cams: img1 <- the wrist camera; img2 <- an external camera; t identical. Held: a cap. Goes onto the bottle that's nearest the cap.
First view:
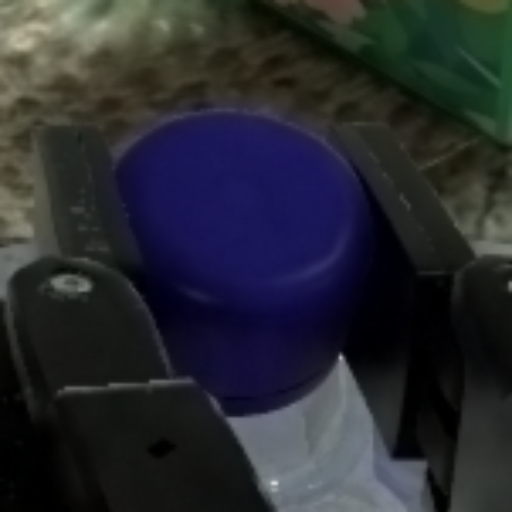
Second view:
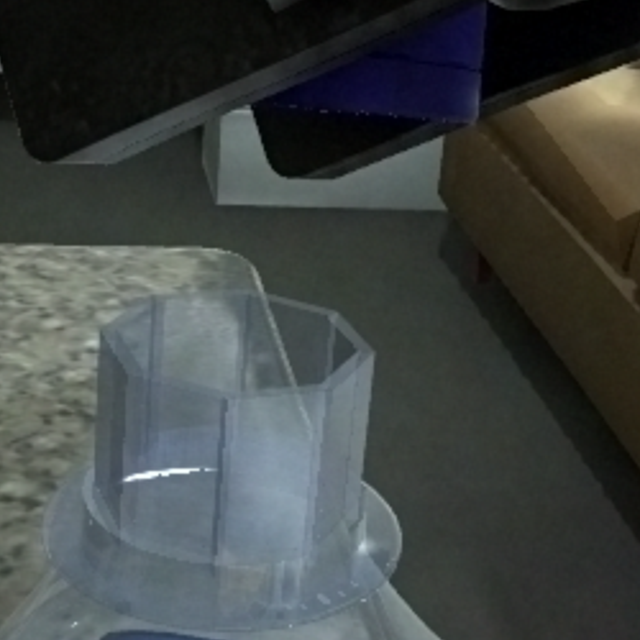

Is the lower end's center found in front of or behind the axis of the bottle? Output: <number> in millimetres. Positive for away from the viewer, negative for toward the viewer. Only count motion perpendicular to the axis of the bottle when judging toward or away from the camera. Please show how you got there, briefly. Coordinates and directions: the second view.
The second view: lower end at (296, 107), bottle at (239, 340)
The first view: lower end at (216, 307), bottle at (243, 345)
Let g be the gap along the axis, d the offset away from the second view's camera, and s the offset to the right in the second view
s ≈ 3.3 mm
In the second view it looks 19.0 mm out along the axis: 0.91 g + 0.41 d = 19.0
In the first view it looks -2.0 mm across the axis (right is positive): 0.88 d + 0.47 s = -2.0
Solving: g = 22.7 mm, d = -4.0 mm
So: -4.0
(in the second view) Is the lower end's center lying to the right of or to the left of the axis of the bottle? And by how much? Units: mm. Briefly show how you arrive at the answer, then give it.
Lower end at (296, 107), bottle at (239, 340)
Gap along the axis ≈ 22.7 mm
Pushed straight on, it lands at (275, 362)
Its miss has a component of 38.1 px to the right
Scale that way ≈ 11.62 px/mm
Offset = 38.1 / 11.62 = 3.3 mm
So: 3.3 mm right
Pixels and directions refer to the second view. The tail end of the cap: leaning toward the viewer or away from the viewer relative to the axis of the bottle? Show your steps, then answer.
If it were straight, the cap would be seen about 73° from end-on
It's seen about 90° from end-on
Its tail end leans 90 - 73 = 17° away from the viewer, so its lower end points toward the viewer
So: away
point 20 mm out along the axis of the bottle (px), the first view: (227, 278)
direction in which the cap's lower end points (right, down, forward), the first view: [0.02, 0.70, 0.72]
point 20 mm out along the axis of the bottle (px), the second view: (254, 122)
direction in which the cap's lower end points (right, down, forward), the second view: [-0.09, 0.99, 0.10]
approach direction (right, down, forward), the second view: [-0.12, 0.92, 0.38]
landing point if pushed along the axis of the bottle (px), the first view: (235, 382)
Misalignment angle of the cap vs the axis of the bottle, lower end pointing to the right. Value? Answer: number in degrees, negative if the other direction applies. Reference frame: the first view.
-15
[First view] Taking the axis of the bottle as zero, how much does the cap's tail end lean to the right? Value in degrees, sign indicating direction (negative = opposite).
15
